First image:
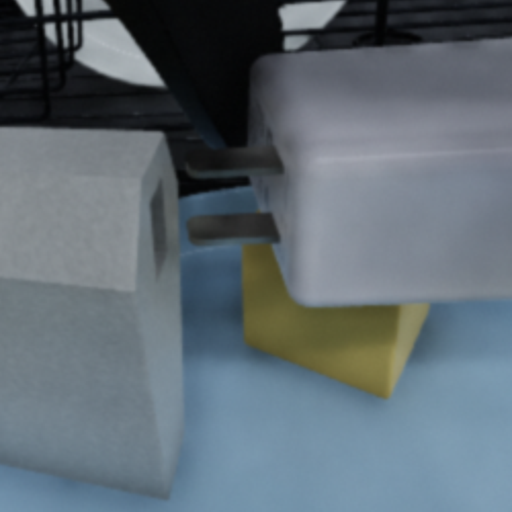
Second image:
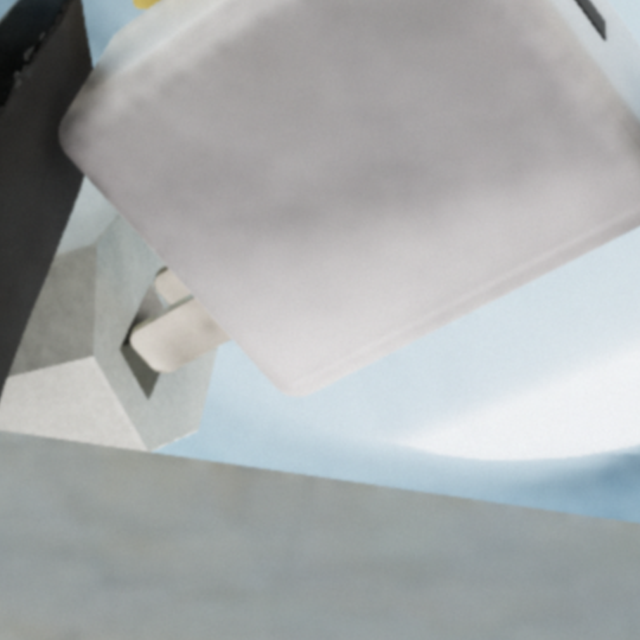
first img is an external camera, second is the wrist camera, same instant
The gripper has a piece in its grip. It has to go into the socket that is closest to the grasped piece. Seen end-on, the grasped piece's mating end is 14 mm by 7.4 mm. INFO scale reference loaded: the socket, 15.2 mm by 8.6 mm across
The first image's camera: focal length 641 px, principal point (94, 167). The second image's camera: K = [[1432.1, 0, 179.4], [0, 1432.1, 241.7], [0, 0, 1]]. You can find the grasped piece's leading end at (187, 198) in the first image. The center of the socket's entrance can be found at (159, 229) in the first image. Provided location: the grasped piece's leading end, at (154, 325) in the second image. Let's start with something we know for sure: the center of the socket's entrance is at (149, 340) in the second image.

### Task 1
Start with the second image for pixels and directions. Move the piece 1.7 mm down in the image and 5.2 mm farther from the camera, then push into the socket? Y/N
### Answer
No. Swing the piece's rear end 13 deg down in the image and 6 deg farther from the camera, pivoting on its leading end. Then make that move, and guide it straight in.
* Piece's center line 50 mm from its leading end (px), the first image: (510, 182)
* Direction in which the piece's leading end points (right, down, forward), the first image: [-1.00, 0.05, 0.08]
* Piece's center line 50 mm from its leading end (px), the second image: (485, 134)
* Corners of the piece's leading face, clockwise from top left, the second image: (149, 275), (184, 313), (160, 378), (123, 338)
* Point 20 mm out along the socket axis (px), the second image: (286, 307)
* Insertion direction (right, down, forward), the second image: [-0.87, 0.24, 0.42]
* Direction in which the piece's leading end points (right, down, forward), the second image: [-0.74, 0.45, 0.50]
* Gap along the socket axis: 4.0 mm
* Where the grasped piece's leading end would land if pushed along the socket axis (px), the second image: (128, 332)
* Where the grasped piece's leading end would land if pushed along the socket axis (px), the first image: (163, 197)
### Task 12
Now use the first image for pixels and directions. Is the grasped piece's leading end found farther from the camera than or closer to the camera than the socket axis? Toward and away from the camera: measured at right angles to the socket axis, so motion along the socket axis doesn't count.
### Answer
Farther
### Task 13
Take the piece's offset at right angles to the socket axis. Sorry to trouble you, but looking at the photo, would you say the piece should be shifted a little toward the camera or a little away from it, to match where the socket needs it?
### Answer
toward
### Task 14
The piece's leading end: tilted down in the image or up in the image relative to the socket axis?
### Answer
Down
